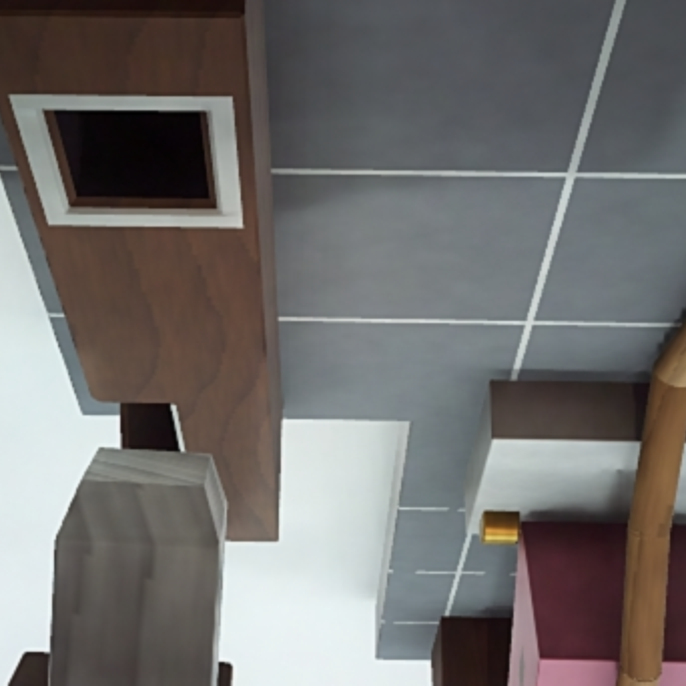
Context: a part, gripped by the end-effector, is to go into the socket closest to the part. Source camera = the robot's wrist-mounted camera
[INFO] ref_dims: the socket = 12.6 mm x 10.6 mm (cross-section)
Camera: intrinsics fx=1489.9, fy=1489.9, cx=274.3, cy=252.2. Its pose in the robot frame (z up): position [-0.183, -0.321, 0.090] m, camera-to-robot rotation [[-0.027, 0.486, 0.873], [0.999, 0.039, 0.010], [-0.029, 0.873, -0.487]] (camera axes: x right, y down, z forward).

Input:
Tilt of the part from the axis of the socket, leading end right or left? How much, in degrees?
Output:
2 degrees left
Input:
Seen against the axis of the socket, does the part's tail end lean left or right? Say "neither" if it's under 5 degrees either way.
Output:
neither
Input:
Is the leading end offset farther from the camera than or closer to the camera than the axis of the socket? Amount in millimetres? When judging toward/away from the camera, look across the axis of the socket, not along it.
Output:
5 mm closer
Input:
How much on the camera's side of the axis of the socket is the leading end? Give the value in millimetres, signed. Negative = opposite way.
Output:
5
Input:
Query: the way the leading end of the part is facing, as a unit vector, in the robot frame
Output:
[-0.55, 0.02, -0.83]
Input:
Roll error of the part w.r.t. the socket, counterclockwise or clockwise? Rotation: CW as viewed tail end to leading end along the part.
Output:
clockwise
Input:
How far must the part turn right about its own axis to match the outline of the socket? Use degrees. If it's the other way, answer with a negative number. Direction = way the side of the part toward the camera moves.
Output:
-3
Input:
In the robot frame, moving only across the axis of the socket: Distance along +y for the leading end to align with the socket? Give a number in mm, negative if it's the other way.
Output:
-3
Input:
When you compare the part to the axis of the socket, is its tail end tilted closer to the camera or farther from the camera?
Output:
farther
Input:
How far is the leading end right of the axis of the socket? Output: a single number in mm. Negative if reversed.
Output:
3
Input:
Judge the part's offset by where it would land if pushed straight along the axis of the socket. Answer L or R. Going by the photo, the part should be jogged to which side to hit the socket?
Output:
L
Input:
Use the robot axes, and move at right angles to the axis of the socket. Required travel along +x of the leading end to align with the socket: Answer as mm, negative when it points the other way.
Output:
5
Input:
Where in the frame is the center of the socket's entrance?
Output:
(133, 165)
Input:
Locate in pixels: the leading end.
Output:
(149, 465)
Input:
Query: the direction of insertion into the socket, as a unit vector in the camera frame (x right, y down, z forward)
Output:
[0.03, -0.87, 0.49]
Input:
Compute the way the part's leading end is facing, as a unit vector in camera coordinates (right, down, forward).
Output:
[0.06, -1.00, -0.08]
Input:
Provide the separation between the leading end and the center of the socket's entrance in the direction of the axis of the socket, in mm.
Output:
25
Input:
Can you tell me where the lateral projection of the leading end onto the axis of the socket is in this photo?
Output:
(105, 488)
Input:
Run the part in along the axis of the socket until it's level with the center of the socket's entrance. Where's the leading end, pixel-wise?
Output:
(173, 133)
